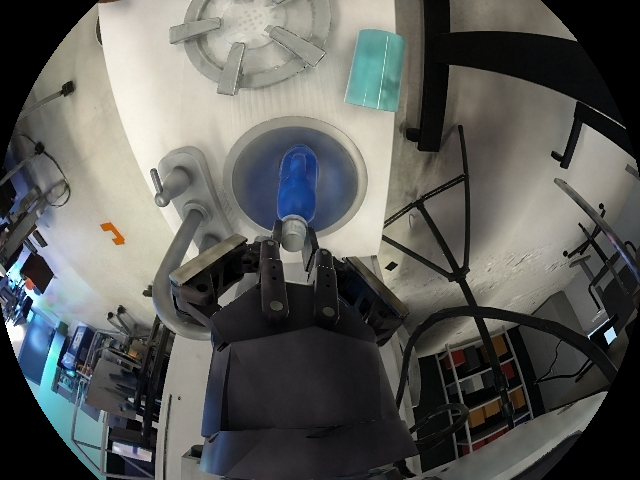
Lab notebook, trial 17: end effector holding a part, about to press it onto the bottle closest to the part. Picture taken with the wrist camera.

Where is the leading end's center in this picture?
[293, 226]

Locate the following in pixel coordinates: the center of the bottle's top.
[296, 215]

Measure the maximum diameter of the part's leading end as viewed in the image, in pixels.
29 px

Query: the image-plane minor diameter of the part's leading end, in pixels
24 px

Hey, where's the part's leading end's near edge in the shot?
[293, 214]

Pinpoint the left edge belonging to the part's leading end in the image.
[278, 226]

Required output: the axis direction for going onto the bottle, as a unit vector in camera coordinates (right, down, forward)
[-0.05, -0.69, 0.72]

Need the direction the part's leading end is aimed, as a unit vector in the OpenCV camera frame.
[-0.09, -0.59, 0.80]

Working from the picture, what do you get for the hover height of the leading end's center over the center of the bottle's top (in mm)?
17.2 mm

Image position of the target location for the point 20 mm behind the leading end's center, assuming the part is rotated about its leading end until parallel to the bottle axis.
[292, 242]

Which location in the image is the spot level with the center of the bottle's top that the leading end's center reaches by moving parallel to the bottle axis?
[293, 214]

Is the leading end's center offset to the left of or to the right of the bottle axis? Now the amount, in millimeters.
left, 1.9 mm

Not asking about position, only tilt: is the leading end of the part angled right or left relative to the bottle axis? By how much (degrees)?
left, 1 deg

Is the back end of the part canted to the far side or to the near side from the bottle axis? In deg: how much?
near side, 7 deg

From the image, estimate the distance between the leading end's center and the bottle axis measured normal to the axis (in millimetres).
2.0 mm
